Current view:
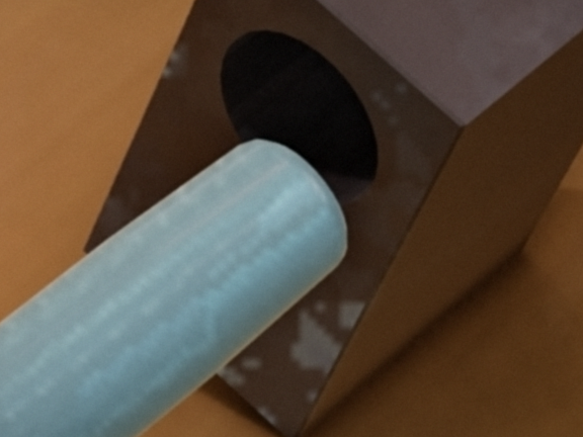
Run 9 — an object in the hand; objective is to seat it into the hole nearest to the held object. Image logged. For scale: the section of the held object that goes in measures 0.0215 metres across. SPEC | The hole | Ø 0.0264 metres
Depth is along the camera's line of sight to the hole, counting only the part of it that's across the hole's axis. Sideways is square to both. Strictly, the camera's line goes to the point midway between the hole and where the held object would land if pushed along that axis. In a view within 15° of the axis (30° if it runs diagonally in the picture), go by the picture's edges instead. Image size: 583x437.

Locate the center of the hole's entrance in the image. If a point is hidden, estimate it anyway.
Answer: (298, 118)
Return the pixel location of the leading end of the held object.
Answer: (303, 193)
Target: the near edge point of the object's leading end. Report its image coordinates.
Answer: (327, 174)
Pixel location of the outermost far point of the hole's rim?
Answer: (251, 156)
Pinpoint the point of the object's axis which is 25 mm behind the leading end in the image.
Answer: (160, 306)
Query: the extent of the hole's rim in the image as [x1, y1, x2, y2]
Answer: [220, 31, 377, 204]
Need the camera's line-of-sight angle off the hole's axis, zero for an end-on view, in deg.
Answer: 53.0
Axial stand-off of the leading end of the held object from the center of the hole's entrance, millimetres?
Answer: 16.1 mm
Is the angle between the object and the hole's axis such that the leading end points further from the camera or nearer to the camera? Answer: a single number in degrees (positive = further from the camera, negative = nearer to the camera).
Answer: -12.0
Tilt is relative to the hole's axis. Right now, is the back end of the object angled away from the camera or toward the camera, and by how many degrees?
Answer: Away from the camera, 12.0 degrees
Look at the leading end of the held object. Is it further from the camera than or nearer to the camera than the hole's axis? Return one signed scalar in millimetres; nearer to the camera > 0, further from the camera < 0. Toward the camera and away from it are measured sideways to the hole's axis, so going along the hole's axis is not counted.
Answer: 12.3
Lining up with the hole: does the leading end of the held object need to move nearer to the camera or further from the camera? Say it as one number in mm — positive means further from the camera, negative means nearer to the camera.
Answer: 12.3
